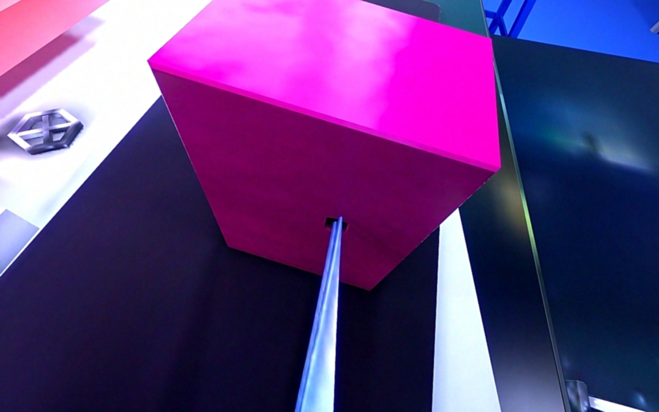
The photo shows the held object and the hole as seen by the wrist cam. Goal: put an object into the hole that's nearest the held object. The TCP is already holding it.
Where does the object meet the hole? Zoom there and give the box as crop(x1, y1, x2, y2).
crop(240, 170, 420, 350)
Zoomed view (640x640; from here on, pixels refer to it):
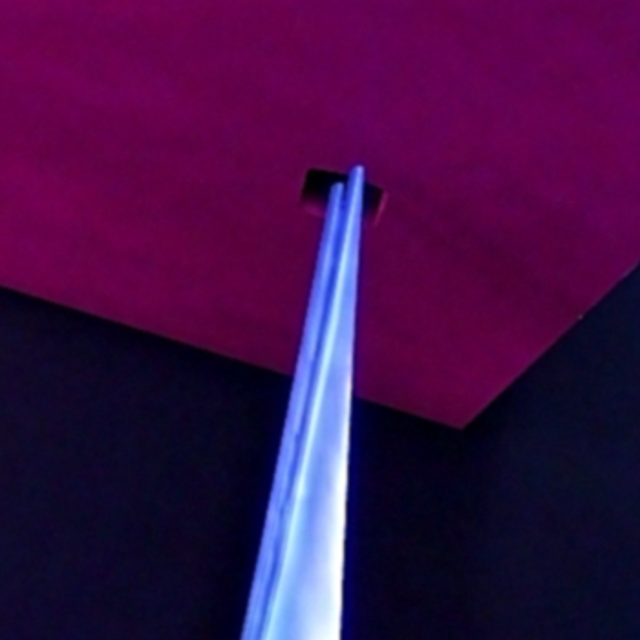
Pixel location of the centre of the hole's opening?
(342, 199)
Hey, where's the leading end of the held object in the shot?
(347, 177)
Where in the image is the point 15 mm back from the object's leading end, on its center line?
(320, 399)
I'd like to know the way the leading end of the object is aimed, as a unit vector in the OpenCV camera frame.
[0.13, -0.89, 0.45]
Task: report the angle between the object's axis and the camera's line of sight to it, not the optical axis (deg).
66
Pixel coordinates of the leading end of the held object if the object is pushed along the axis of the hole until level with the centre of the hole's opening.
(352, 162)
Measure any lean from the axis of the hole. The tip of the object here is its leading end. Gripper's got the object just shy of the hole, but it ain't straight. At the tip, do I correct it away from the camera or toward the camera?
Away
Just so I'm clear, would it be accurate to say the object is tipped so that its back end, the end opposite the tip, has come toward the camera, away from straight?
No
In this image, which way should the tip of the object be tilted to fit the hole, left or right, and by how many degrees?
Right, 8 degrees
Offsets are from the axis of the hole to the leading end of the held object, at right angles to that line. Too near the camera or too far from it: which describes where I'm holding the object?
Too near the camera.
